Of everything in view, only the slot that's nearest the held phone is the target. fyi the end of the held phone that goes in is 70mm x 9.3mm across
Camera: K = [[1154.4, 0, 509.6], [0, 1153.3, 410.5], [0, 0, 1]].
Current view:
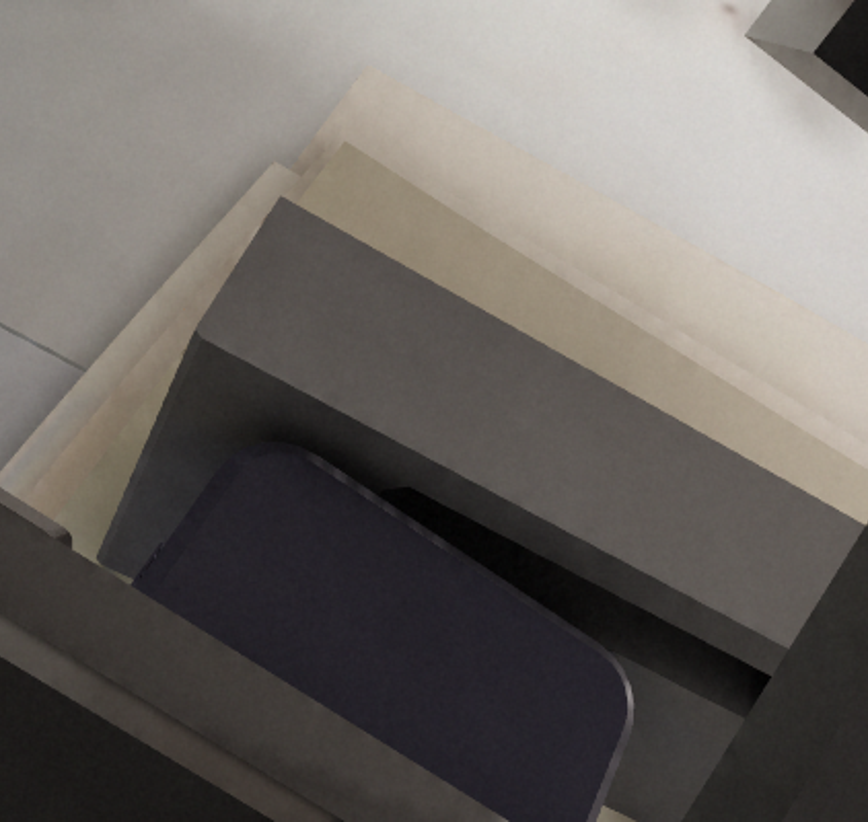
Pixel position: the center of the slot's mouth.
(590, 611)

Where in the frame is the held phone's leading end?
(454, 553)

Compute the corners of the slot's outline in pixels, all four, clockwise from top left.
(392, 477), (815, 699), (762, 727), (358, 521)

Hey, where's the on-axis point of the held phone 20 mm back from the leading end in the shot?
(391, 672)

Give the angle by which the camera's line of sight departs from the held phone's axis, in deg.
65°

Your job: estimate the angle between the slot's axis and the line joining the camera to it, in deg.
57°

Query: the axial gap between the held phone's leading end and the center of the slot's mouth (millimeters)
2.7 mm

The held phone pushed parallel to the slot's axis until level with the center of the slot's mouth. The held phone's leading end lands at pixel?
(459, 539)

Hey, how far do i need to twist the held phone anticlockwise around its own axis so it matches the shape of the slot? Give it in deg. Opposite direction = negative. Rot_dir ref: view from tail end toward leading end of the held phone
+3

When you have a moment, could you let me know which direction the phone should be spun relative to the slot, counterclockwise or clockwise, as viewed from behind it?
Counterclockwise

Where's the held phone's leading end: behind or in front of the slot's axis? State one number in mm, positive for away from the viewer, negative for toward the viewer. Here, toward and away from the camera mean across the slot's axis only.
-8.4

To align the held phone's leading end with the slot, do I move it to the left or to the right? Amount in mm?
Right, 21.8 mm

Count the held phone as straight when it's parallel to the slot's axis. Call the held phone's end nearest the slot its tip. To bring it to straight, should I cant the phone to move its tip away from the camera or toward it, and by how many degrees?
Tip away from the camera, 9°

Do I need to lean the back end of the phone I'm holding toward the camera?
Yes.

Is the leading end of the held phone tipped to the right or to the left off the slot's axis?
Right

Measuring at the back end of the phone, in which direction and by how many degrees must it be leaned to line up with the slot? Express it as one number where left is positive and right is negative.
-9°
